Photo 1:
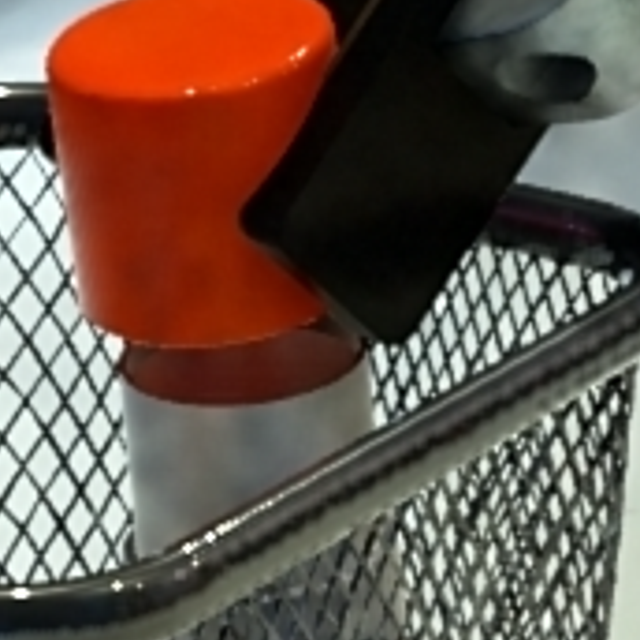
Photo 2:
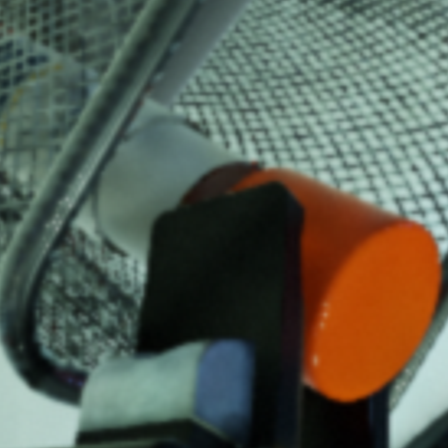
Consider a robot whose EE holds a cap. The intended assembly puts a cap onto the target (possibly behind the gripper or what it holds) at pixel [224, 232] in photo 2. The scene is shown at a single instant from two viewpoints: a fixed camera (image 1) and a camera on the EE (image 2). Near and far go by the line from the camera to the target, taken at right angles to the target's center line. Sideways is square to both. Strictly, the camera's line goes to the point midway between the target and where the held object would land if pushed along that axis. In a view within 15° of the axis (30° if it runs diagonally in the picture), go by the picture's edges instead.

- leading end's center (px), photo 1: [221, 282]
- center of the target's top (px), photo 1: [242, 353]
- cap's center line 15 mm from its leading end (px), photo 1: [201, 137]
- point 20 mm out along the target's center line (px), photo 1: [225, 155]
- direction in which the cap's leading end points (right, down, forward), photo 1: [0.17, 0.87, 0.46]
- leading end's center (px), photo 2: [260, 251]
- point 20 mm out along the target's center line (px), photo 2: [309, 286]
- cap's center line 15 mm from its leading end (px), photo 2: [330, 287]
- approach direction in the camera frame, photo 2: [-0.58, -0.32, 0.75]
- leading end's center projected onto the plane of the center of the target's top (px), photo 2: [231, 233]
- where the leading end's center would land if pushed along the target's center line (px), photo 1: [227, 351]
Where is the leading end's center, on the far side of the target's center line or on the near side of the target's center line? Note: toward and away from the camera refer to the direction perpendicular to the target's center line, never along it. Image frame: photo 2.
far side
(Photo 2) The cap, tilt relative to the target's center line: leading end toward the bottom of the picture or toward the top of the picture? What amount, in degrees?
4 degrees down
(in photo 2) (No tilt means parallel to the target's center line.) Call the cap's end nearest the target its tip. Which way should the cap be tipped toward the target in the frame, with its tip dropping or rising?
rising
